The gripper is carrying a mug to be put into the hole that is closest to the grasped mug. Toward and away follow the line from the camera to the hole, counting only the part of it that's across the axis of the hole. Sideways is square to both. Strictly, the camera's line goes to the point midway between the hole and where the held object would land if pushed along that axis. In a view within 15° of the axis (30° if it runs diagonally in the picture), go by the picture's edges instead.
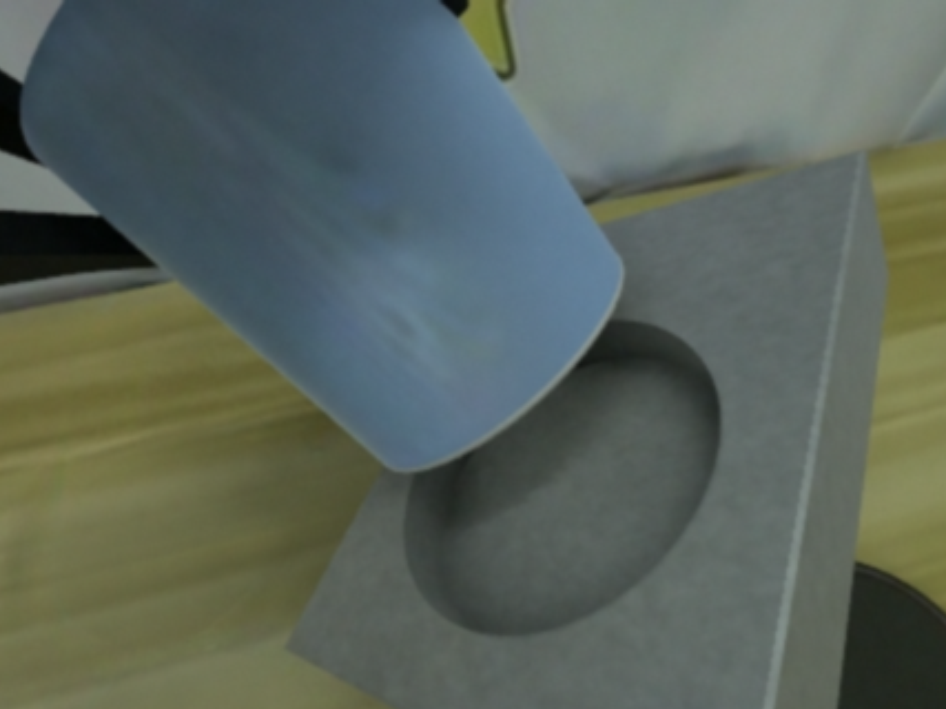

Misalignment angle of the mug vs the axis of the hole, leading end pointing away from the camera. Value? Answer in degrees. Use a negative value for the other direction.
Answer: -12
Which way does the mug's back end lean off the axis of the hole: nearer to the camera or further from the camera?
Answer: further
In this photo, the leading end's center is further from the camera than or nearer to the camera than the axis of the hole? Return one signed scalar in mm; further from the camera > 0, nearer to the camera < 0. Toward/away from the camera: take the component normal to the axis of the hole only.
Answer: 32.3
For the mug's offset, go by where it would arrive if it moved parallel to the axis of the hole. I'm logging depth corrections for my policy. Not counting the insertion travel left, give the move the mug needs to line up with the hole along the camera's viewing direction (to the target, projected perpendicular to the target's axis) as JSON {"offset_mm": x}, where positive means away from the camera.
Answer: {"offset_mm": -32.3}
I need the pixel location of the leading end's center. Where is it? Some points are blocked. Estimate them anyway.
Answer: [493, 354]
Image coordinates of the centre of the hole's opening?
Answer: [540, 454]
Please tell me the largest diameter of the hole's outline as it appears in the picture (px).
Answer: 367 px
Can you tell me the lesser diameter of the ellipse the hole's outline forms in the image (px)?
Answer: 255 px
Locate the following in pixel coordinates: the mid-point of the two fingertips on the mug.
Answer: [323, 132]
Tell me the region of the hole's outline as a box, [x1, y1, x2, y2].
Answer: [404, 320, 720, 635]
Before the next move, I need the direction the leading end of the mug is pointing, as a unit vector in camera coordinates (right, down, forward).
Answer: [0.61, 0.65, 0.45]
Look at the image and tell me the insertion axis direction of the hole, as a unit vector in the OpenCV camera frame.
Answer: [0.54, 0.56, 0.62]
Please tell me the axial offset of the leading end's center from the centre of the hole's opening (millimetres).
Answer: 8.3 mm
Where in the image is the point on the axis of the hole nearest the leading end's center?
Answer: [520, 435]
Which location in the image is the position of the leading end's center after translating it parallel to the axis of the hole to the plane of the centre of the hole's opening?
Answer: [510, 374]
